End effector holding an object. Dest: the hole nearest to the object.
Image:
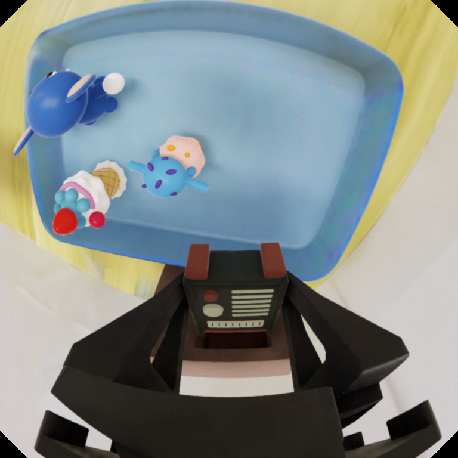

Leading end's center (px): (235, 321)
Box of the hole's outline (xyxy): [193, 313, 272, 348]
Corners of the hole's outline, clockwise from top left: (198, 314), (268, 313), (272, 347), (193, 348)
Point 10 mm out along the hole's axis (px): (232, 323)
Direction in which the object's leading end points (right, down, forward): [0.02, 0.80, 0.59]
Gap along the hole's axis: 4.0 mm
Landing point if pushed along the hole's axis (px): (235, 324)

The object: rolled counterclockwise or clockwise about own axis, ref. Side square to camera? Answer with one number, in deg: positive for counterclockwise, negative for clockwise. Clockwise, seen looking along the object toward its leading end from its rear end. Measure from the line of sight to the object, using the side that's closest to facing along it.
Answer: +1

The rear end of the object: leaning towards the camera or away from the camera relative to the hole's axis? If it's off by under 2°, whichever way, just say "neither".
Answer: Towards

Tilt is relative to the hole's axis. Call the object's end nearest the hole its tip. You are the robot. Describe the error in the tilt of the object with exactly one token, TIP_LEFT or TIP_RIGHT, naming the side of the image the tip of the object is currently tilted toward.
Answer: TIP_LEFT

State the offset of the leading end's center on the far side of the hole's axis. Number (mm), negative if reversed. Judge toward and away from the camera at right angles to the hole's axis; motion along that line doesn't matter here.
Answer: +5.5

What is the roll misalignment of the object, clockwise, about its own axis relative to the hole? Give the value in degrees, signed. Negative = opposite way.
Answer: -1
